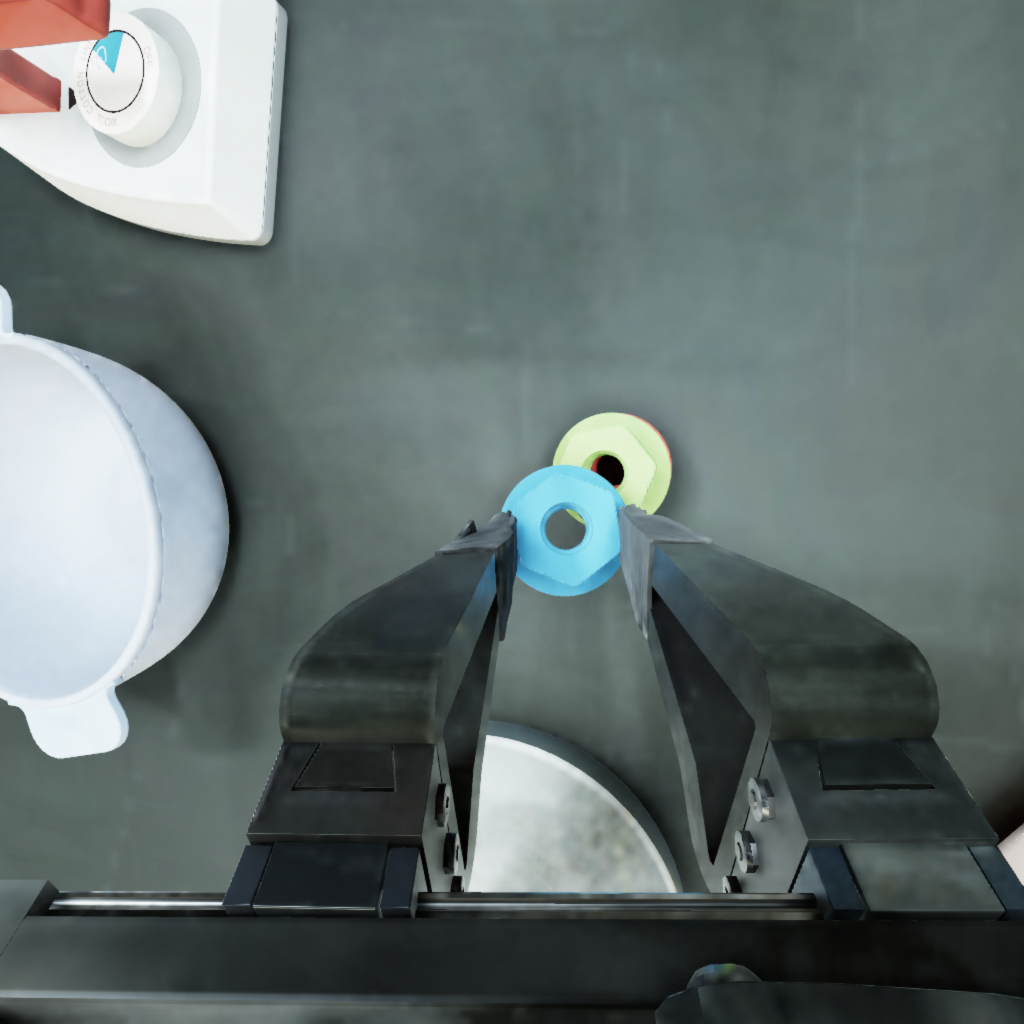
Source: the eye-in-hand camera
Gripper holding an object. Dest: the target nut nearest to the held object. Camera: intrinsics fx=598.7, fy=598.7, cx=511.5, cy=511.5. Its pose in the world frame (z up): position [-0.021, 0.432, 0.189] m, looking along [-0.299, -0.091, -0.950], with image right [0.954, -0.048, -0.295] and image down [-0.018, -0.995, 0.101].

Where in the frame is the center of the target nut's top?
[603, 474]
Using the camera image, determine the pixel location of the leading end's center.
[564, 530]
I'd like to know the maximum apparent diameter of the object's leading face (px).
131
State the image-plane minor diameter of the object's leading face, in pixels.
129
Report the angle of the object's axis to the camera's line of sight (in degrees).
3
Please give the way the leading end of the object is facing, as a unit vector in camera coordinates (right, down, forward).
[0.04, 0.06, 1.00]
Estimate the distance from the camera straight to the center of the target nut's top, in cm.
16.4 cm
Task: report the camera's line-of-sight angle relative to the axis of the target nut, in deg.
9
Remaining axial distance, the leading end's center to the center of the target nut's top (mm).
Hard to tell from nearly end-on: probably 0 to 15 mm. A look from the side would settle it.
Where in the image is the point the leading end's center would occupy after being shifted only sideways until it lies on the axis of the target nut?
[598, 475]
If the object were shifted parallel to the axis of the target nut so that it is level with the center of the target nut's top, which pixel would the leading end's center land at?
[571, 525]
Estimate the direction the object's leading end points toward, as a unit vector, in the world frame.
[-0.26, -0.16, -0.95]
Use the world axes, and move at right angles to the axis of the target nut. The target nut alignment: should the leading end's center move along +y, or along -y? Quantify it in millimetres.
13.9 mm +y
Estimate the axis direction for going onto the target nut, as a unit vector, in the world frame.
[0.00, 0.00, -1.00]
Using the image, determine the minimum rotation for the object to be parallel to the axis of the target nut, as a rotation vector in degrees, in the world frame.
[9, -15, 0]
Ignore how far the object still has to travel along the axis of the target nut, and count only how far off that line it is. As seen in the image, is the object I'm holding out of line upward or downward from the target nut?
downward
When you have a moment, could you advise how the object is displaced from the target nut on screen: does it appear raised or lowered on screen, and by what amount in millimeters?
Lowered, 14.4 mm
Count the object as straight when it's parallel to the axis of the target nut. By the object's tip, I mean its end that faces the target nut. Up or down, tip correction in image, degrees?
Up 10°
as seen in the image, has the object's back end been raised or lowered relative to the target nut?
it's been raised.
